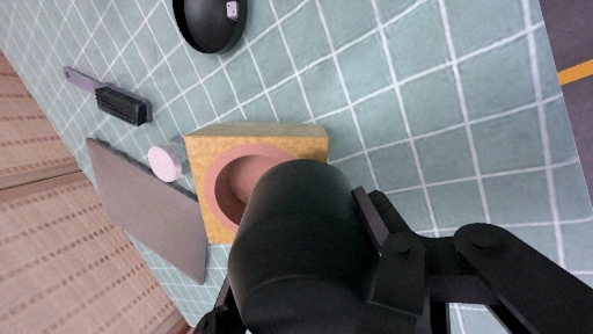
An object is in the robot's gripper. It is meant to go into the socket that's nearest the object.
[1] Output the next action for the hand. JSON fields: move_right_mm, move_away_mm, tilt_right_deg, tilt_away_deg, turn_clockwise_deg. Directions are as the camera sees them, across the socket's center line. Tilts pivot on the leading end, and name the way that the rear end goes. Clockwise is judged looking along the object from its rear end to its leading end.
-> {"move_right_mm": -35.1, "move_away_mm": 15.5, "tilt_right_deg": 1, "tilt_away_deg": 0, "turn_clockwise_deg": 0}
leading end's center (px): [303, 209]
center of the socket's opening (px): [259, 197]
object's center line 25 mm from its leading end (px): [303, 236]
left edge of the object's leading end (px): [249, 199]
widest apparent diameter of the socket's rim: 91 px
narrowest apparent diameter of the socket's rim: 76 px
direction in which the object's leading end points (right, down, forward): [0.04, -0.39, 0.92]
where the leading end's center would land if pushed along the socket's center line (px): [303, 189]
